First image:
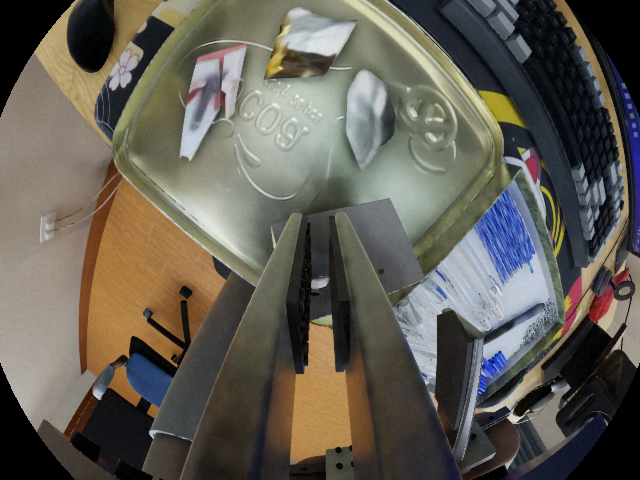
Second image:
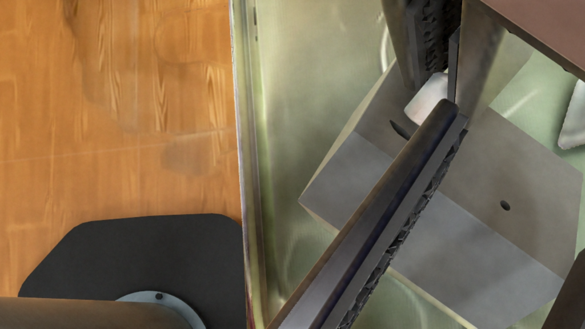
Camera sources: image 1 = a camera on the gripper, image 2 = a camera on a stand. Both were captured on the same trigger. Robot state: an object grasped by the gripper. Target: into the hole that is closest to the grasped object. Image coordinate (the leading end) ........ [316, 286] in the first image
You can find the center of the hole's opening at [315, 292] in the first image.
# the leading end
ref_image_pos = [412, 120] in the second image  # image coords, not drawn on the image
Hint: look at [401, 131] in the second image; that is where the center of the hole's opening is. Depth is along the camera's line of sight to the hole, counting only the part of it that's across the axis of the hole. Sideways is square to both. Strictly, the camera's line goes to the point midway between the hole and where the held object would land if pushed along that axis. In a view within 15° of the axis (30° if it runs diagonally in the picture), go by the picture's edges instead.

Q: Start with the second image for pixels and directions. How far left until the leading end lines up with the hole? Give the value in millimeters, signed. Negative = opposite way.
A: 0
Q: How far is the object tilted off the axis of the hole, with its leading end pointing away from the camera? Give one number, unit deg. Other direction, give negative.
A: 0
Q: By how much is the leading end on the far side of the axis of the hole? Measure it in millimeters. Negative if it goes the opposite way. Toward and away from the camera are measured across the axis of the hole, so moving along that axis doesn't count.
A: 2
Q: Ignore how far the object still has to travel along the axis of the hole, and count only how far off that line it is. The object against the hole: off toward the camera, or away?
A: away
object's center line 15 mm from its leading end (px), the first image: [321, 279]
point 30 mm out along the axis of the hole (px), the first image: [327, 277]
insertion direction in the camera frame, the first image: [-0.14, 0.37, 0.92]
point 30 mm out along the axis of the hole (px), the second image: [474, 48]
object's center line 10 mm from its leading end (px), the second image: [435, 93]
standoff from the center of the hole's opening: 4 mm
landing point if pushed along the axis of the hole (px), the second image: [404, 129]
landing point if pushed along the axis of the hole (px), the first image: [315, 288]
